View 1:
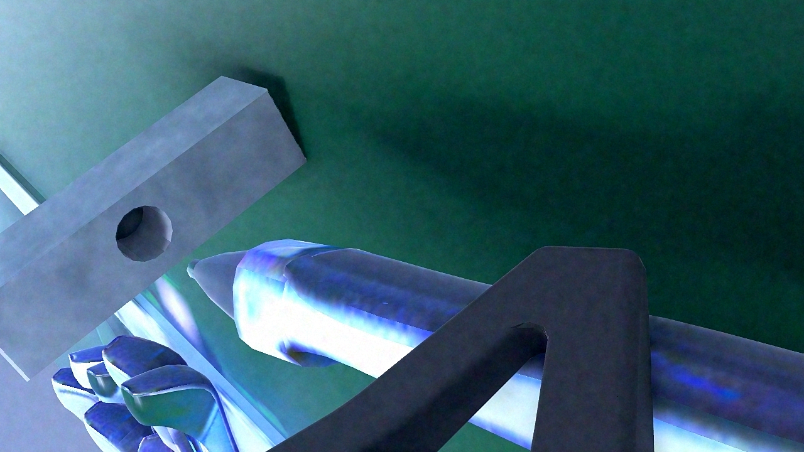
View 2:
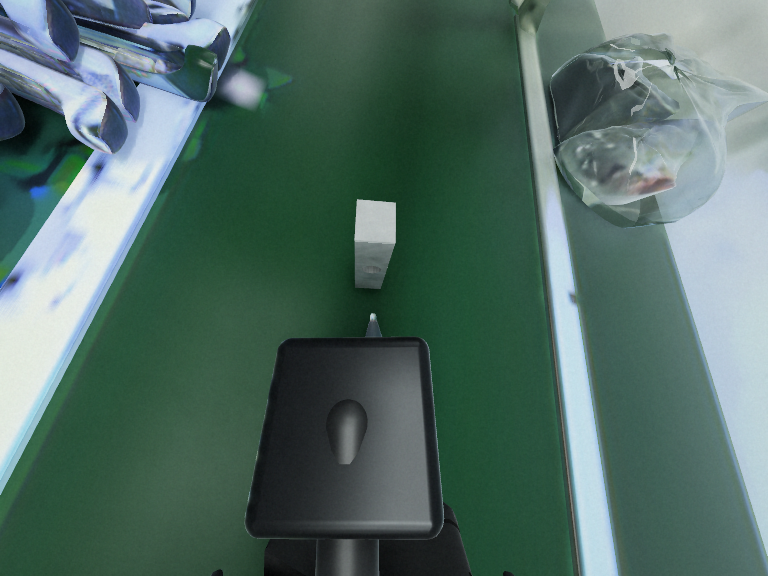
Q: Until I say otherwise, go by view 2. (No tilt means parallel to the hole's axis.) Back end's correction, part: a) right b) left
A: b

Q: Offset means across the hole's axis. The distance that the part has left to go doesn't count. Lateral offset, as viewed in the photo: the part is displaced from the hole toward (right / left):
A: Right

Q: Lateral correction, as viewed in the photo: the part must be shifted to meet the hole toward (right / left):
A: Left

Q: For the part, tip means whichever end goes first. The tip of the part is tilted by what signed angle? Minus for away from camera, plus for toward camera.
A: +9°

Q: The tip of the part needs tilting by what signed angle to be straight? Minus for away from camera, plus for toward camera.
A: -9°

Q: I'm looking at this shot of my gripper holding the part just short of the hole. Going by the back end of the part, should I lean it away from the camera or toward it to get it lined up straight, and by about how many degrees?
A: Toward the camera, 9°
